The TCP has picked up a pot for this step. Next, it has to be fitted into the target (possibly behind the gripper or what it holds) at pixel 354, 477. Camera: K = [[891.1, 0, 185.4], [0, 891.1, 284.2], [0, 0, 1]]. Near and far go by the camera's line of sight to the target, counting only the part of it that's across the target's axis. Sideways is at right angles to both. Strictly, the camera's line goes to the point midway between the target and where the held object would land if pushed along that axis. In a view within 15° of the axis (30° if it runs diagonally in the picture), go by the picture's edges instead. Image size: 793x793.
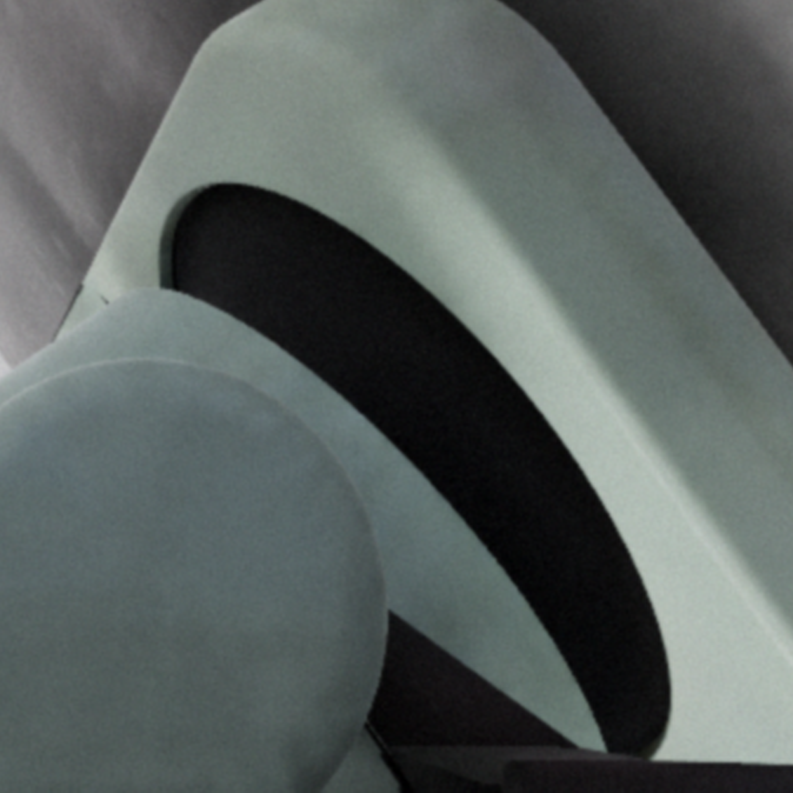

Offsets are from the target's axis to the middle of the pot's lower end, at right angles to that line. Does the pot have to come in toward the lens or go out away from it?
in
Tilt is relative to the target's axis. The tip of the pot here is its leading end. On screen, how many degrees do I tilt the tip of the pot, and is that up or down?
3.9°, down
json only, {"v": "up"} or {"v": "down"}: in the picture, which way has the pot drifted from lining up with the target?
{"v": "down"}
